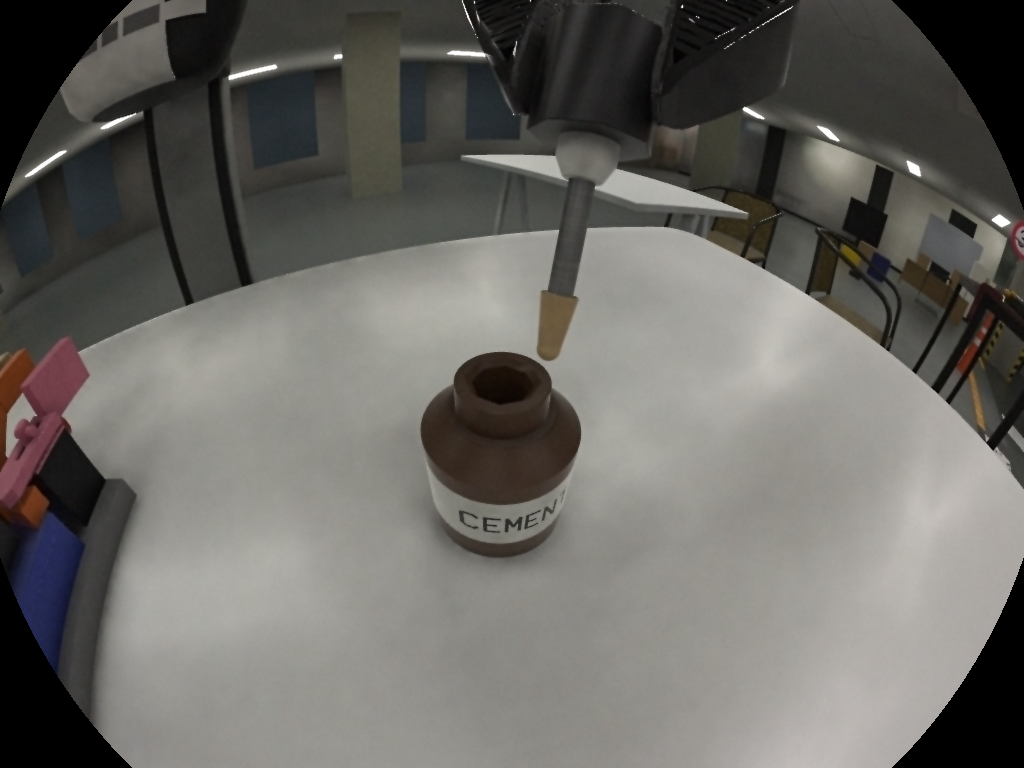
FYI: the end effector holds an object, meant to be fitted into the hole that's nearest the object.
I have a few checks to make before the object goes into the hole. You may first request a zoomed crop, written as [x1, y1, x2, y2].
[420, 210, 690, 480]
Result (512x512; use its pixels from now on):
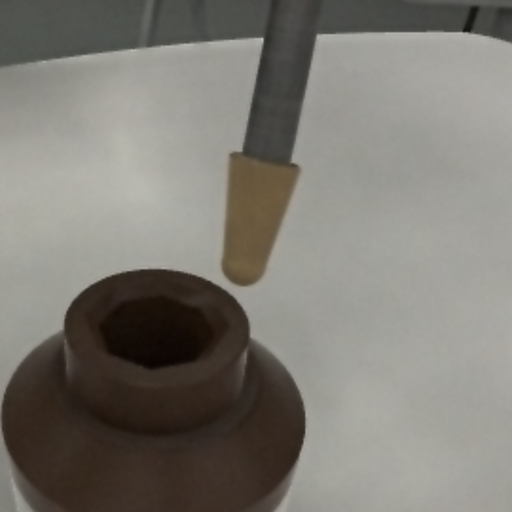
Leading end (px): [239, 284]
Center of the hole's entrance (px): [156, 320]
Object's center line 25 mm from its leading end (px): [288, 45]
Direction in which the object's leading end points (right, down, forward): [-0.17, 0.91, 0.37]
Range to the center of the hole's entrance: 8.3 cm
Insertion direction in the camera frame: [-0.05, 0.77, 0.63]
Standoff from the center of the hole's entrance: 9.3 mm

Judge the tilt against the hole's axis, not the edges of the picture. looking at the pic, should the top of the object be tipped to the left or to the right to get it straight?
left

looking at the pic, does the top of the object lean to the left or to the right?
right

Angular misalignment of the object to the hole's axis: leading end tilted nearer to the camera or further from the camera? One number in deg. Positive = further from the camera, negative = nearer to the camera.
-18.0

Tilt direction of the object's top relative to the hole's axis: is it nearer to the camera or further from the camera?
Further

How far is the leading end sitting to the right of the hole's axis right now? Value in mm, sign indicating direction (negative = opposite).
8.8

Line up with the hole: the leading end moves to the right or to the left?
Left

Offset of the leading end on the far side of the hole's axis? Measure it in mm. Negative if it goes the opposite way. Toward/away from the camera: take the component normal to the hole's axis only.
-4.5

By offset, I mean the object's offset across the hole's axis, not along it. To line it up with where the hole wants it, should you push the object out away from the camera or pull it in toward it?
Push out
